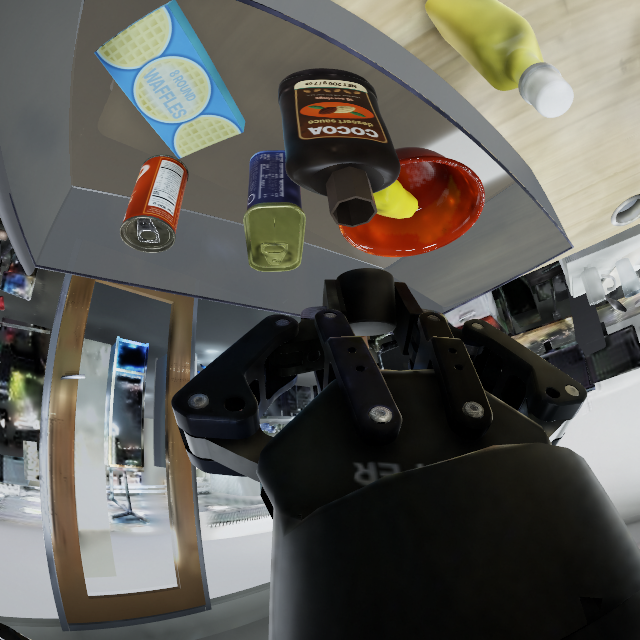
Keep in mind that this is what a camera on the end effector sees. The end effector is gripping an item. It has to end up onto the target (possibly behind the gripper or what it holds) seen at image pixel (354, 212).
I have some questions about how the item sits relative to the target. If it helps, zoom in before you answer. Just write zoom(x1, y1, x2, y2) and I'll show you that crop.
zoom(260, 160, 490, 390)
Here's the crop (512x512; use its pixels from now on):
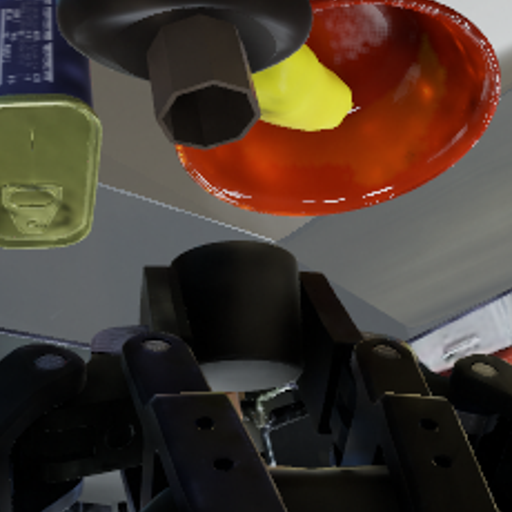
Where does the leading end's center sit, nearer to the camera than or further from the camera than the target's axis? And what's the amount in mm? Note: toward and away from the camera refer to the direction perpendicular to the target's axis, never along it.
further, 16.0 mm
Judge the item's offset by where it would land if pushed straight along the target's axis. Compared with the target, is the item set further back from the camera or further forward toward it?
Further back
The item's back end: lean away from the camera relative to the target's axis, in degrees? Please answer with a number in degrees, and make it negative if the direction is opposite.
5
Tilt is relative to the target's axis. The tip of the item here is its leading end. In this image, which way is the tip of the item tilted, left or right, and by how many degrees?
Right, 7 degrees
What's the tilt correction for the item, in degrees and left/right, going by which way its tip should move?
7° left
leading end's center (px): [233, 267]
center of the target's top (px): [209, 117]
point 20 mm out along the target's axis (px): [222, 184]
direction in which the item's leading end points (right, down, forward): [0.01, -0.96, 0.28]
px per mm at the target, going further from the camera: 2.7
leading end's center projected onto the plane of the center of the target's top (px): [213, 157]
